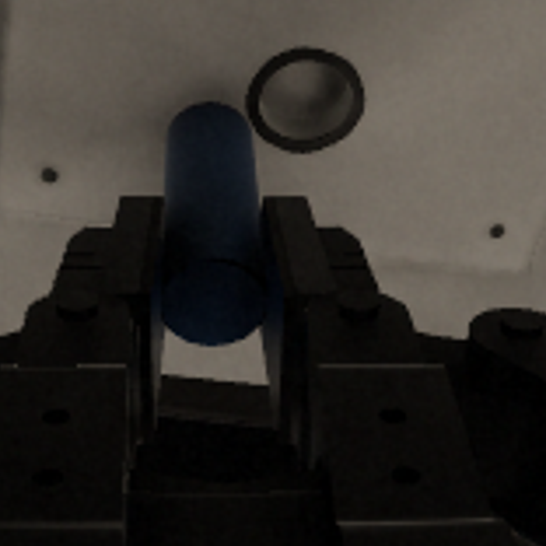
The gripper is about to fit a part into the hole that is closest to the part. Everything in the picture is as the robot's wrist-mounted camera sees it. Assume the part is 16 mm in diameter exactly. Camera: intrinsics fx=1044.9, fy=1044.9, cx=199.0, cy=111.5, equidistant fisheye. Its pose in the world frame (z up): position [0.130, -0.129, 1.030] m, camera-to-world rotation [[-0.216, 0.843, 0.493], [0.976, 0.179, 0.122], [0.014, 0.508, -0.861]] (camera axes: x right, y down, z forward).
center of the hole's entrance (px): (306, 102)
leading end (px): (209, 139)
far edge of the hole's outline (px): (309, 142)
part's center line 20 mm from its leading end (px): (210, 196)
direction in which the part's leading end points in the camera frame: [0.00, -0.45, 0.89]
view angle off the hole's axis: 31 degrees
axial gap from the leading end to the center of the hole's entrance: 1 mm
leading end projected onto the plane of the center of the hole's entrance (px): (209, 135)
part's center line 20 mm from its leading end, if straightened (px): (211, 202)
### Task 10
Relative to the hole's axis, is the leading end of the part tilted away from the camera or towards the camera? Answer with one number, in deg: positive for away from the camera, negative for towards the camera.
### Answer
4
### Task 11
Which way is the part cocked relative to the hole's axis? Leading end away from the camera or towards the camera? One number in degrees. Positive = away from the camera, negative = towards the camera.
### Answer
4
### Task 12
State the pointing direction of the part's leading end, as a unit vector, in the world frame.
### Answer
[0.06, 0.02, -1.00]
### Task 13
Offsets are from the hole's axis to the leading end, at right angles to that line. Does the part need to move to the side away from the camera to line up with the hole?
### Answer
No
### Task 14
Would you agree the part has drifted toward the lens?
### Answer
No
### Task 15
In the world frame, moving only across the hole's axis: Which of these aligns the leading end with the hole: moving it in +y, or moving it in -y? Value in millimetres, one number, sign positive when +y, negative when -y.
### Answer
16
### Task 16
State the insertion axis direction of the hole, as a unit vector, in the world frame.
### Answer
[0.00, 0.00, -1.00]
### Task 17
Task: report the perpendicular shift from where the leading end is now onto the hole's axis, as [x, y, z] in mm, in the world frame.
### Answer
[-10.6, 15.7, 0.0]
